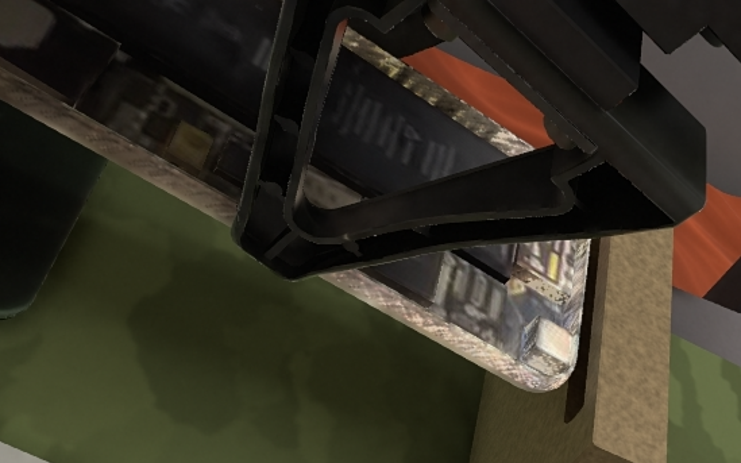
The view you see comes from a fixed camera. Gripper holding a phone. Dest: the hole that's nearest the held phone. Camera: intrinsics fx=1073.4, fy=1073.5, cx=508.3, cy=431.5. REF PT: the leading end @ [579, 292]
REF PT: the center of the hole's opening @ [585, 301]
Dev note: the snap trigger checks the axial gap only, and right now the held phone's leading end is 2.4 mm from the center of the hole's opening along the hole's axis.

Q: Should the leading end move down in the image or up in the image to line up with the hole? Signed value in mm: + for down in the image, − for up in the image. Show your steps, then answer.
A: Leading end at [579, 292], hole at [585, 301]
Gap along the axis ≈ 2.4 mm
Pushed straight in, it lands at [589, 296]
Its miss has a component of 6.0 px up in the image
Scale that way ≈ 4.71 px/mm
Offset = 6.0 / 4.71 = 1.3 mm
Answer: 1.3
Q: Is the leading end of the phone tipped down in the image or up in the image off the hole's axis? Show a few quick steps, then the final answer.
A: Leading end at [579, 292]
50 mm back along its center line: [376, 167]
If it were straight, that would be at [364, 188]
The difference has a component of 23.7 px up in the image
At about 5.1 px/mm, that's 23.7 / 5.1 = 4.6 mm
Its tail end leans asin(4.6 / 50) = 5° that way, so its leading end points down in the image
Answer: Down
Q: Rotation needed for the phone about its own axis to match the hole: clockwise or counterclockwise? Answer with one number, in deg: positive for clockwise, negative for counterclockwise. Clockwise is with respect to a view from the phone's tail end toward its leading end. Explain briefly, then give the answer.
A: Across its leading end, its midline runs from [571, 300] to [588, 283]
Matched to the hole, that would run from [571, 300] to [588, 283]
So it's rolled about 0°
Answer: 0
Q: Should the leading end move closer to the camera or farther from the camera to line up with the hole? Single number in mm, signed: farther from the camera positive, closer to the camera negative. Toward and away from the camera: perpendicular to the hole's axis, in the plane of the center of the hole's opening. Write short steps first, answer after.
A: Leading end at [579, 292], hole at [585, 301]
Gap along the axis ≈ 2.4 mm
Pushed straight in, it lands at [589, 296]
Its miss has a component of 1.3 px closer to the camera
Scale that way ≈ 1.37 px/mm
Offset = 1.3 / 1.37 = 0.9 mm
Answer: 0.9
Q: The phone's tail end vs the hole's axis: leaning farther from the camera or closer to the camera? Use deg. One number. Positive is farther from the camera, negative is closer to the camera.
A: -4
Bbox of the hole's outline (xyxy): [562, 192, 605, 430]
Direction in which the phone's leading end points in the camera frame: [0.82, 0.44, 0.36]
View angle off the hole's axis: 73 degrees
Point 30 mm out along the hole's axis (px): [460, 241]
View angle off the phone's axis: 70 degrees
